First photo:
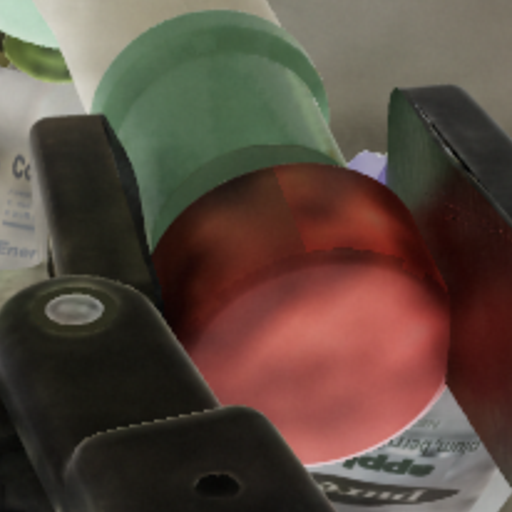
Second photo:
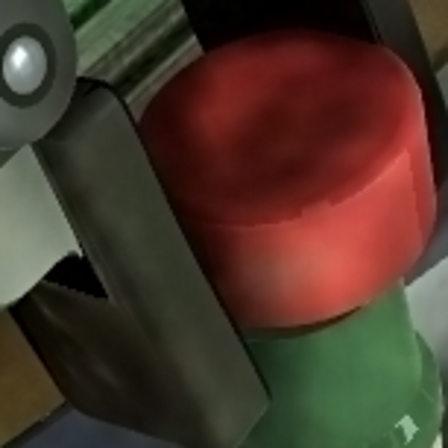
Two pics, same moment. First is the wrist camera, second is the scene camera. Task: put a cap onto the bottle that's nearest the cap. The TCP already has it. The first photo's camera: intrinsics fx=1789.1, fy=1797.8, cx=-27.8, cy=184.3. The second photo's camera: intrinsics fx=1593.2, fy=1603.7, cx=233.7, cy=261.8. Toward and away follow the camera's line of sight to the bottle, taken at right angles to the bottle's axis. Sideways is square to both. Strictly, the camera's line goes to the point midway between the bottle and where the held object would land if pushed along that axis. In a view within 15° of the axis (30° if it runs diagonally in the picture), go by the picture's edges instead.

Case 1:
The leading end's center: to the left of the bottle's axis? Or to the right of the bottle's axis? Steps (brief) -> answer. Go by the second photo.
Leading end at (296, 222), bottle at (284, 258)
Gap along the axis ≈ 4.2 mm
Pushed straight on, it lands at (305, 254)
Its miss has a component of 20.8 px to the right
Scale that way ≈ 10.59 px/mm
Offset = 20.8 / 10.59 = 2.0 mm
Answer: right
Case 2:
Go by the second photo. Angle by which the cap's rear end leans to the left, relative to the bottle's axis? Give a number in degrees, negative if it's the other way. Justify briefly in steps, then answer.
Leading end at (296, 222)
10 mm back along its center line: (277, 142)
If it were straight, that would be at (275, 139)
The difference has a component of 1.5 px to the right
At about 11.32 px/mm, that's 1.5 / 11.32 = 0.1 mm
Its rear end leans asin(0.1 / 10) = 1° that way, so its leading end points to the left
Answer: -1
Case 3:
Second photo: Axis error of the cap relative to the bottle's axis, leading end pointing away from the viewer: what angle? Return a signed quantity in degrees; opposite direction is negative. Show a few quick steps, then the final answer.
If it were straight, the cap would be seen about 49° from end-on
It's seen about 47° from end-on
Its rear end leans 49 - 47 = 2° toward the viewer, so its leading end points away from the viewer
Answer: +2
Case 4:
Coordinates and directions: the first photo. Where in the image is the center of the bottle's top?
(259, 237)
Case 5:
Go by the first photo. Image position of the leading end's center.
(282, 274)
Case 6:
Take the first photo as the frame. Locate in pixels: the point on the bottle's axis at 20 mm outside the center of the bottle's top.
(316, 370)
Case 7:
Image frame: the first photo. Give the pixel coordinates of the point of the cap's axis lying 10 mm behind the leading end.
(309, 343)
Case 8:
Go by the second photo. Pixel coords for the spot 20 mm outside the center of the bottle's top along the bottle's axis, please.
(239, 92)
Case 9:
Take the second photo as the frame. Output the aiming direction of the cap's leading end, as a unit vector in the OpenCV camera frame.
[0.20, 0.69, 0.70]
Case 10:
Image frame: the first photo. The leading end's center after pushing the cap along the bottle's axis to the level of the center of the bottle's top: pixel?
(271, 249)
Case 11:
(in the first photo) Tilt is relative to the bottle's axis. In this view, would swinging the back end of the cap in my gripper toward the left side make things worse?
Yes
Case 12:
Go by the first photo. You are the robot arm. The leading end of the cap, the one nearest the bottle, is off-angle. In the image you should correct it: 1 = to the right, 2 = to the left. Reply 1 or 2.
2
